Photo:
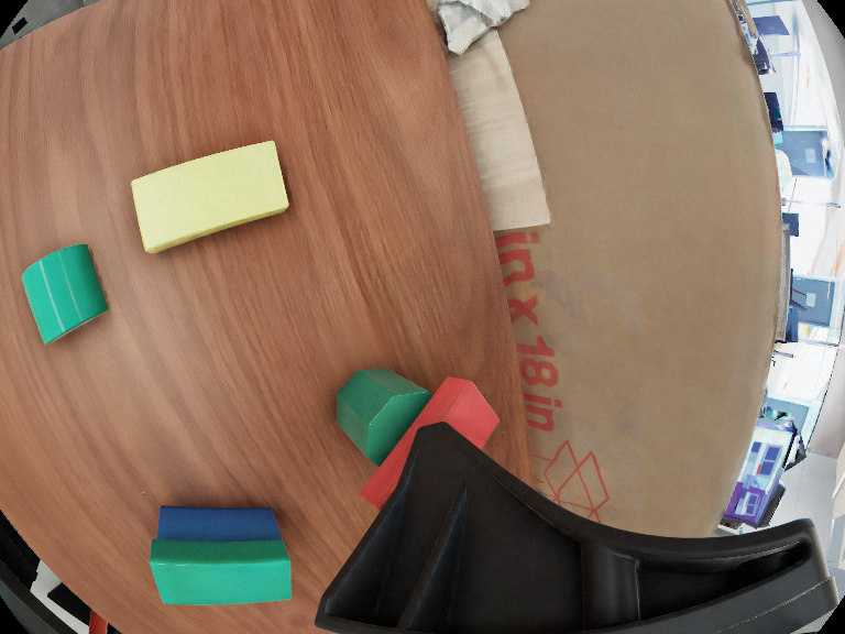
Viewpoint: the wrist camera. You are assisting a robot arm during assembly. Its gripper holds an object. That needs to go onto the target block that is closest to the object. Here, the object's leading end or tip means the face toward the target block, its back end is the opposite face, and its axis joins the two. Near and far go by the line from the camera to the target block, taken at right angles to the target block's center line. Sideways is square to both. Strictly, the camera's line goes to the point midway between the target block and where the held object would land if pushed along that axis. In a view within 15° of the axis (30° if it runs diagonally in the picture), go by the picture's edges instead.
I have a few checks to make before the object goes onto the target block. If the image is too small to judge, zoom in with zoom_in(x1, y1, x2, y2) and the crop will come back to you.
zoom_in(330, 310, 550, 530)
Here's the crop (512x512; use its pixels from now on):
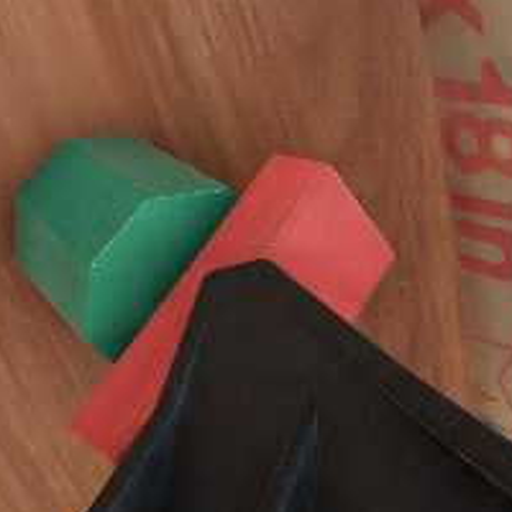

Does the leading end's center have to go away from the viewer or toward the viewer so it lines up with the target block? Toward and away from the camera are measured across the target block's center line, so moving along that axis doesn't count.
toward

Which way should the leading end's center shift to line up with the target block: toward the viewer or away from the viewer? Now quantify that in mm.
toward, 6.0 mm

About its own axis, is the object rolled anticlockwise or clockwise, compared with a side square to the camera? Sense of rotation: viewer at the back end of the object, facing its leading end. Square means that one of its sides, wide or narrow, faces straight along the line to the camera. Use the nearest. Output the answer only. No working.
clockwise
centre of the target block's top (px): (184, 289)
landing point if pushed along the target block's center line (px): (198, 311)

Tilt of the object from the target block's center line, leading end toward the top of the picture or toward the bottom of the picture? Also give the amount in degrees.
down, 9.0 degrees
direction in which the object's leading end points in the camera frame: [-0.62, -0.01, 0.78]
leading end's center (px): (217, 327)
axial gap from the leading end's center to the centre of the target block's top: 6.9 mm
